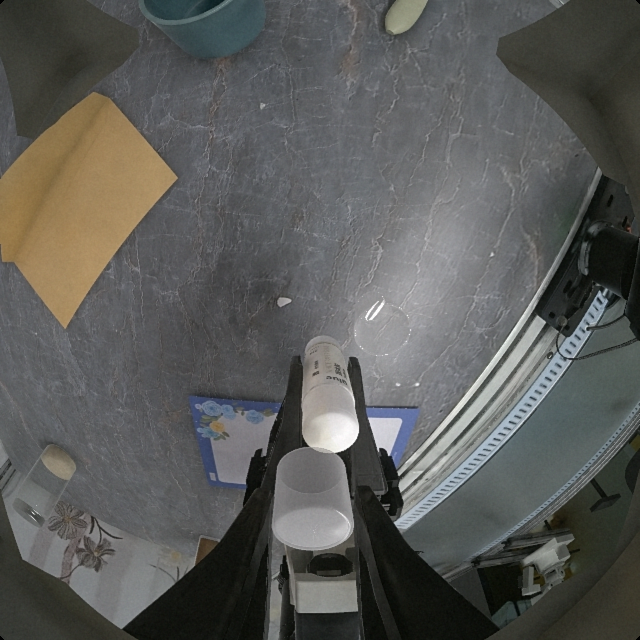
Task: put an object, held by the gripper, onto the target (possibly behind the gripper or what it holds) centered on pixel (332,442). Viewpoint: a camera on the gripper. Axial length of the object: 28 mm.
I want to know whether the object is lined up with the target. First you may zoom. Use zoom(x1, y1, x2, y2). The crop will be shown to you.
zoom(240, 420, 400, 580)
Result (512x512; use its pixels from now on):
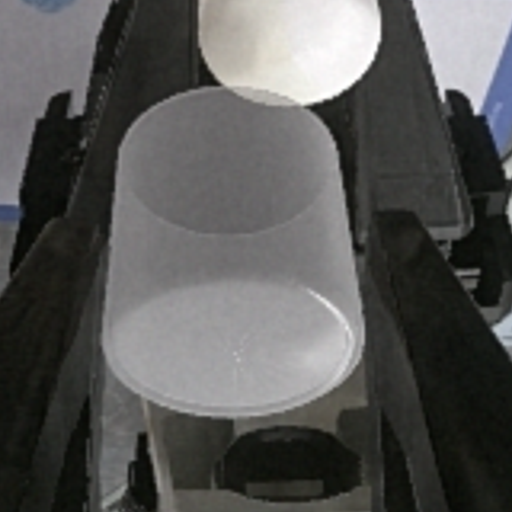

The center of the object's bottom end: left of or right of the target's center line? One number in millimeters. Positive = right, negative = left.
-8.6

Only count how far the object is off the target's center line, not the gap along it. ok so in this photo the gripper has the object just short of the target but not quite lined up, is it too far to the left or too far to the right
too far to the left

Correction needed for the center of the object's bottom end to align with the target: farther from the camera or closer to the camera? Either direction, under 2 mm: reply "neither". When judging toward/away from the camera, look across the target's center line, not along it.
neither

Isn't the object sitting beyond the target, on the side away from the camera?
Yes

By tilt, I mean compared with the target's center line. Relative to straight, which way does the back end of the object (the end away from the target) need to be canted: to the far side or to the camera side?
Far side

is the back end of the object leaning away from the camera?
no
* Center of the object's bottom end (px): (228, 167)
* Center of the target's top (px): (295, 71)
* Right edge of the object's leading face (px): (337, 160)
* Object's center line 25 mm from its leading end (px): (233, 334)
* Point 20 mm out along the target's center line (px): (306, 201)
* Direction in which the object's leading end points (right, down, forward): [-0.04, -0.27, 0.96]

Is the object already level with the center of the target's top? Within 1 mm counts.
No
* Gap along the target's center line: 13.8 mm
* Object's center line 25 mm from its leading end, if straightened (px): (230, 356)
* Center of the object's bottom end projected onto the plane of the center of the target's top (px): (227, 81)
